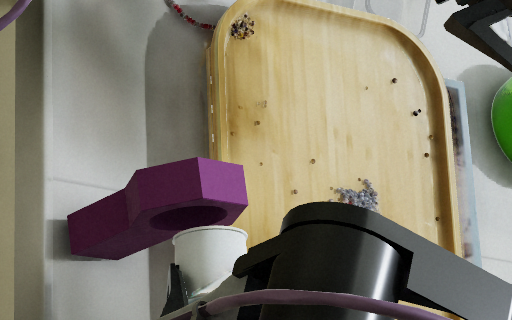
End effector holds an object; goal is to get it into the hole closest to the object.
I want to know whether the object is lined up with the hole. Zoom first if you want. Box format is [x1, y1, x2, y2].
[110, 130, 300, 320]
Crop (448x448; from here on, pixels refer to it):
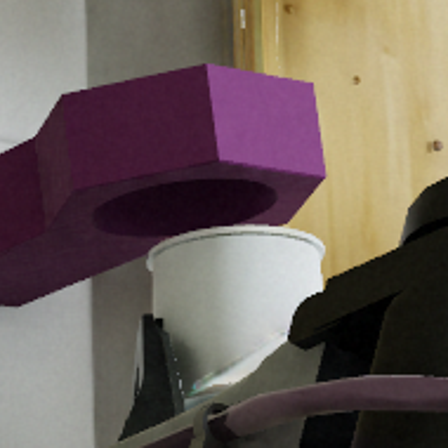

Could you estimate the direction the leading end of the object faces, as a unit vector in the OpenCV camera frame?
[-0.06, -0.94, 0.33]

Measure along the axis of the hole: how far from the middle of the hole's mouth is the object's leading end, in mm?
14 mm

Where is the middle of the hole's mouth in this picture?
x=183, y=208

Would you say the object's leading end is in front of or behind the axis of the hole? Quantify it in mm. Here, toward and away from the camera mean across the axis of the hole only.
Can't tell exactly from this view: probably between 0 mm and 10 mm behind. I'd look again from closer, or from another side.

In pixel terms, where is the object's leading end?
x=235, y=252

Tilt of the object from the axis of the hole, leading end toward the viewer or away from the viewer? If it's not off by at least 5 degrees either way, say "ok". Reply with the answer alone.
ok

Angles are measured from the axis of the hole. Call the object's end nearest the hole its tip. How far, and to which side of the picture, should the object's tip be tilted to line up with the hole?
4° to the left

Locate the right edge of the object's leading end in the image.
x=324, y=246

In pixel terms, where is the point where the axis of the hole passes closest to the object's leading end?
x=190, y=256

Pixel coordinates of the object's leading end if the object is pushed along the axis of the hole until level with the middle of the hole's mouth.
x=228, y=203

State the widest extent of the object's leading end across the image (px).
178 px

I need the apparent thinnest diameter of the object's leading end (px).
53 px

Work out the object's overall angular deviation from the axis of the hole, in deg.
4 degrees
